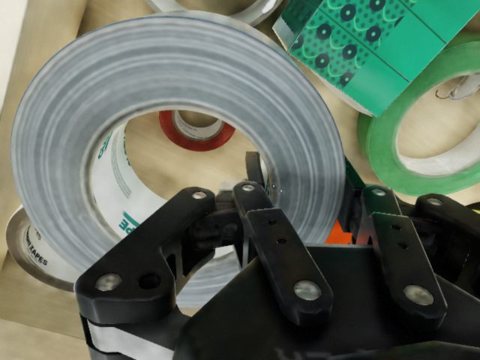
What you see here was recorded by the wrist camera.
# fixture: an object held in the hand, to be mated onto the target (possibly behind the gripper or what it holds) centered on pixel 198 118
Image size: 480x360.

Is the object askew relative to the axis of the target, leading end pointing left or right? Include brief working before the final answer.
Leading end at (194,150)
30 mm back along its center line: (187,175)
If it were straight, that would be at (190,181)
The difference has a component of 3.7 px left
At about 2.11 px/mm, that's 3.7 / 2.11 = 1.8 mm
Its back end leans asin(1.8 / 30) = 3° that way, so its leading end points right
=> right
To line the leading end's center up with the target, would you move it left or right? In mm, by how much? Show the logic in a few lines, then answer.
Leading end at (194,150), target at (198,118)
Gap along the axis ≈ 49.4 mm
Pushed straight on, it lands at (200,113)
Its miss has a component of 0.9 px right
Scale that way ≈ 1.5 px/mm
Offset = 0.9 / 1.5 = 0.6 mm
=> left, 0.6 mm
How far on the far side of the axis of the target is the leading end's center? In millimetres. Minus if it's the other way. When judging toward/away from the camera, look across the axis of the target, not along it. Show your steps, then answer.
Leading end at (194,150), target at (198,118)
Gap along the axis ≈ 49.4 mm
Pushed straight on, it lands at (200,113)
Its miss has a component of 5.3 px toward the camera
Scale that way ≈ 1.37 px/mm
Offset = 5.3 / 1.37 = 3.9 mm
=> -3.9
